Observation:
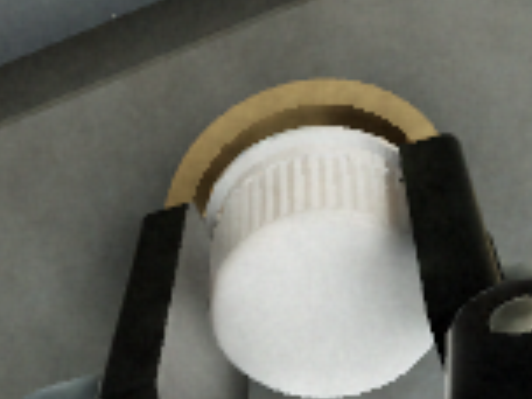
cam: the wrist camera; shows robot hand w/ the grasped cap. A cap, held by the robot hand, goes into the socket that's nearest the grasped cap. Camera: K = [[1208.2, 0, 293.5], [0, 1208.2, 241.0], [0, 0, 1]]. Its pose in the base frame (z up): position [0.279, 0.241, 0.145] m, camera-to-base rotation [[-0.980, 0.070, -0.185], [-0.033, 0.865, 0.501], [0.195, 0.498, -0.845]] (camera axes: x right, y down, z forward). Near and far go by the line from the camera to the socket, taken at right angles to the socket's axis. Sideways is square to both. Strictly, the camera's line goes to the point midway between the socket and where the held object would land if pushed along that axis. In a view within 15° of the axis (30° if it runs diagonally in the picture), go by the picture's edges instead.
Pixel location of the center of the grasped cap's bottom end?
[320, 225]

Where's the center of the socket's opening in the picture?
[313, 218]

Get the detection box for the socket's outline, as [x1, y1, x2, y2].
[190, 103, 432, 321]

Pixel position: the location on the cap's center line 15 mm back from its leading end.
[327, 306]

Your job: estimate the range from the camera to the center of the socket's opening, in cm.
14.6 cm

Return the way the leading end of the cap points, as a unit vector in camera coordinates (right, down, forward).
[-0.03, -0.59, 0.81]

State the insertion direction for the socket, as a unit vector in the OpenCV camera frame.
[-0.19, -0.50, 0.85]

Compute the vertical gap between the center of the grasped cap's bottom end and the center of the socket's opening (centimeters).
0.45 cm

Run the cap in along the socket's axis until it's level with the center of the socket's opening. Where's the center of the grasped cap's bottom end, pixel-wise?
[312, 207]

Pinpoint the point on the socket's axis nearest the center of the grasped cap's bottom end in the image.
[321, 236]

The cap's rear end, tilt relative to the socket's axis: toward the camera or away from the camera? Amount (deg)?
Away, 2 deg

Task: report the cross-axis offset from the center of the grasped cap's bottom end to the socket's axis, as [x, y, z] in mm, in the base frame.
[-0.1, 1.5, 0.0]

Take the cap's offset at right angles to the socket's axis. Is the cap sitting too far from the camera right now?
No

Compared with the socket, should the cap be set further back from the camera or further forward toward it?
Further back

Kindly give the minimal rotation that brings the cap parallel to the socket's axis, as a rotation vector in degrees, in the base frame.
[6, -10, 0]

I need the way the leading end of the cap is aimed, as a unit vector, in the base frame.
[-0.17, -0.10, -0.98]

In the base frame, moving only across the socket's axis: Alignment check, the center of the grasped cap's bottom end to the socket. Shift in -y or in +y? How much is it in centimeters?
+y, 0.15 cm

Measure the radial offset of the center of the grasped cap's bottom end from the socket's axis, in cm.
0.15 cm

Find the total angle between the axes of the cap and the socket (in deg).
11 deg
